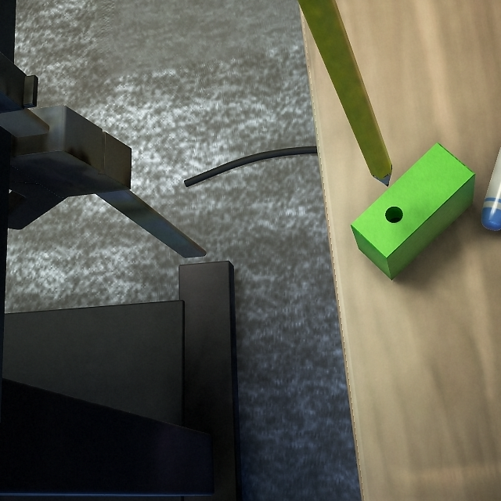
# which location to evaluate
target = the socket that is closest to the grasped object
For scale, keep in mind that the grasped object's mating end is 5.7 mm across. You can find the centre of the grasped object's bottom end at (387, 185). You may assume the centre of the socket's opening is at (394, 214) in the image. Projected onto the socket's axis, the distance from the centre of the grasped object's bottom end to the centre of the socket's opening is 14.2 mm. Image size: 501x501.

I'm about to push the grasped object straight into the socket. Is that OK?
Not yet. Tilt the grasped object's rear end 4 deg right, pivoting on its leading end. Move the grasped object 5.8 mm toward the camera. Then push it straight in.
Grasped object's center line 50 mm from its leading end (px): (364, 125)
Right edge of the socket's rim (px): (402, 213)
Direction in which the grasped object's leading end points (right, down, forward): [0.29, 0.27, 0.92]
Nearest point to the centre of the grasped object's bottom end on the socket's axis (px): (391, 201)
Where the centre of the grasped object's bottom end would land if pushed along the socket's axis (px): (390, 200)
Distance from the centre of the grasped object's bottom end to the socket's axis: 5.8 mm
